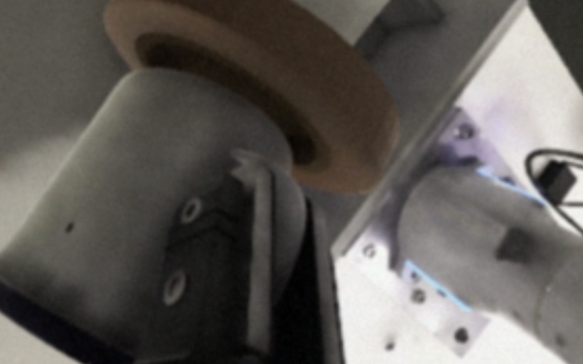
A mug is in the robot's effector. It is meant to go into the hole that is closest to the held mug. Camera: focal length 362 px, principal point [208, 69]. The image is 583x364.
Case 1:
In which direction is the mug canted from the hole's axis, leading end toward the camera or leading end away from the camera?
Away

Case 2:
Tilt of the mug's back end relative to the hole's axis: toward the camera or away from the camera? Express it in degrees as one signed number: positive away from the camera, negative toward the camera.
-11

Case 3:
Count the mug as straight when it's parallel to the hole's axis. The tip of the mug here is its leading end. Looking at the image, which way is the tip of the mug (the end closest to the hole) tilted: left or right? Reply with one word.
left

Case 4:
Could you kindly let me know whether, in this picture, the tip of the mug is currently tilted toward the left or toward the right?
The tip is tilted toward the left.

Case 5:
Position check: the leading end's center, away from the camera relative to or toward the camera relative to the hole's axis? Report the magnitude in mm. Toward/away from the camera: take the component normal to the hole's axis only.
Hard to tell from this view: somewhere between 0 mm and 13 mm away. A closer look or another angle would help.
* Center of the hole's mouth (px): [224, 108]
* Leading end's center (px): [204, 123]
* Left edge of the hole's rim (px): [145, 55]
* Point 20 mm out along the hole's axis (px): [198, 148]
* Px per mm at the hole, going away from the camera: 0.7
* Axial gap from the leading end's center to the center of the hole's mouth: 9 mm
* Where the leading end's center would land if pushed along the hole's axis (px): [215, 107]
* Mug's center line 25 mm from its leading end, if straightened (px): [171, 173]
